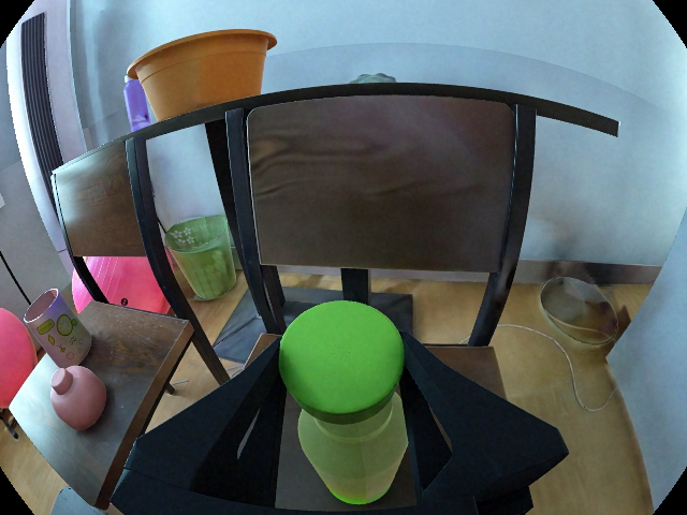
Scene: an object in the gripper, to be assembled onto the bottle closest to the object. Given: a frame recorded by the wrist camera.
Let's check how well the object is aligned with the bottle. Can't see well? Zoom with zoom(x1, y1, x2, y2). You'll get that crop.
zoom(290, 300, 470, 480)
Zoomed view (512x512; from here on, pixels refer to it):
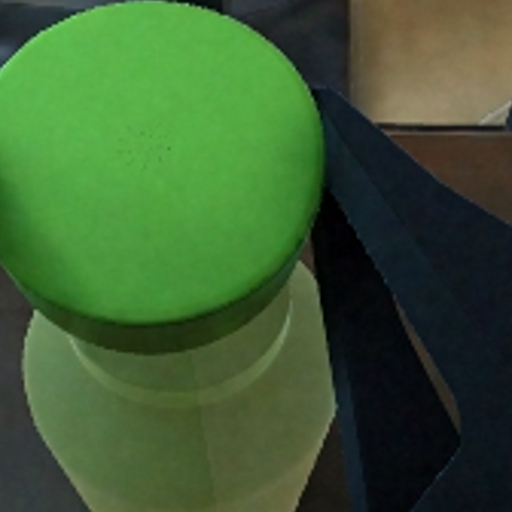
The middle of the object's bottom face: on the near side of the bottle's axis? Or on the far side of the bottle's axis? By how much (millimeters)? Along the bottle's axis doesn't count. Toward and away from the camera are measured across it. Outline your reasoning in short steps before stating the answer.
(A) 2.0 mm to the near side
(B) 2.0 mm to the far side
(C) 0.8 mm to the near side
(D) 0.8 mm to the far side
Lower end at (151, 204), bottle at (175, 283)
Gap along the axis ≈ 24.1 mm
Pushed straight on, it lands at (160, 275)
Its miss has a component of 9.9 px to the far side
Scale that way ≈ 4.85 px/mm
Offset = 9.9 / 4.85 = 2.0 mm
=> B
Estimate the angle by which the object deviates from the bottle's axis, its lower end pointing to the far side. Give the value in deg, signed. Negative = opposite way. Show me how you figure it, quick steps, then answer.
Lower end at (151, 204)
20 mm back along its center line: (145, 151)
If it were straight, that would be at (141, 125)
The difference has a component of 23.8 px to the near side
At about 5.84 px/mm, that's 23.8 / 5.84 = 4.1 mm
Its top leans asin(4.1 / 20) = 12° that way, so its lower end points to the far side
=> +12
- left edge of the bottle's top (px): (57, 294)
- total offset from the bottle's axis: 3.2 mm
